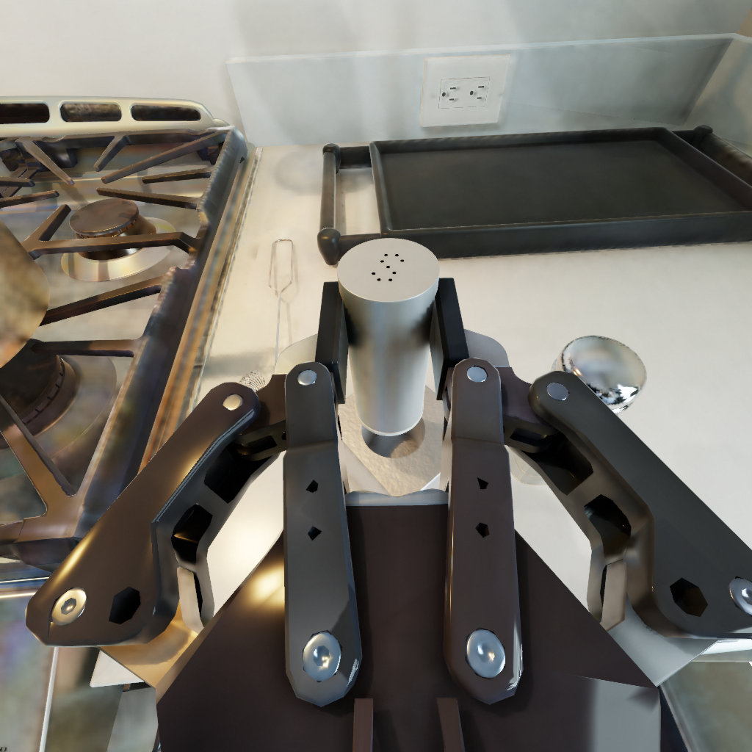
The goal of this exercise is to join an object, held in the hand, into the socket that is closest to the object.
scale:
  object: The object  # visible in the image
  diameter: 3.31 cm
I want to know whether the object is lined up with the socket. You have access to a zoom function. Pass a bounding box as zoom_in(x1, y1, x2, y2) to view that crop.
zoom_in(250, 210, 570, 530)
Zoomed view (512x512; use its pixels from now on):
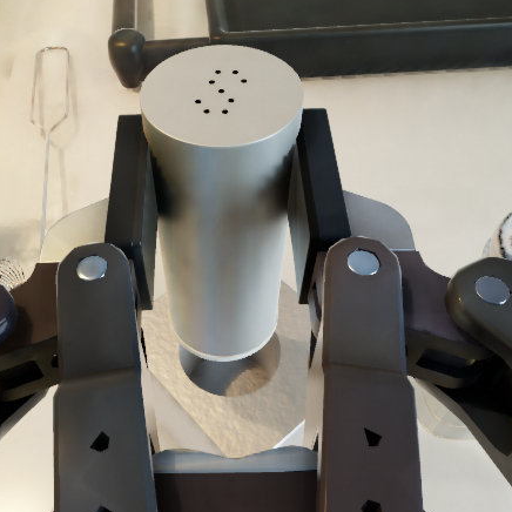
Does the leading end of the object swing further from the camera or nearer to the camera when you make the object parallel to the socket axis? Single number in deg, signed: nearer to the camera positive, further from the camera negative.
+0.5
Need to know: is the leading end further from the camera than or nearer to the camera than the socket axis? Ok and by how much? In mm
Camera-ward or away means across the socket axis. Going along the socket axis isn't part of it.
Nearer, 5 mm
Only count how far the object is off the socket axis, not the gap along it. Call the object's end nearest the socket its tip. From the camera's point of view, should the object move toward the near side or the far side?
Toward the far side.
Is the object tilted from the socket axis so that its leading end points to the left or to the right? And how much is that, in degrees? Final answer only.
Right, 0.5 degrees
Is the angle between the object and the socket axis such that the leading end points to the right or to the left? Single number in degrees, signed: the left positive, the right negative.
-0.5
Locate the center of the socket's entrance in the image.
(229, 349)
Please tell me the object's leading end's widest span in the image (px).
109 px
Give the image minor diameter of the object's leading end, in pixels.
92 px
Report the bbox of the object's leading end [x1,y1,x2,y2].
[168, 269, 277, 361]
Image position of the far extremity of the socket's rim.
(230, 306)
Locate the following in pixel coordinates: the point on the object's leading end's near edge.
(221, 362)
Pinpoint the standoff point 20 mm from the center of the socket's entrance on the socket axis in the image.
(230, 318)
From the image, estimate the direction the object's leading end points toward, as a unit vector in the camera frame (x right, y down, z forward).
[0.03, 0.60, 0.80]
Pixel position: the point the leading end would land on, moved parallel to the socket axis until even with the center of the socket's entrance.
(222, 362)
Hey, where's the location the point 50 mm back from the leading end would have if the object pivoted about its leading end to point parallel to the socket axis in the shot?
(224, 197)
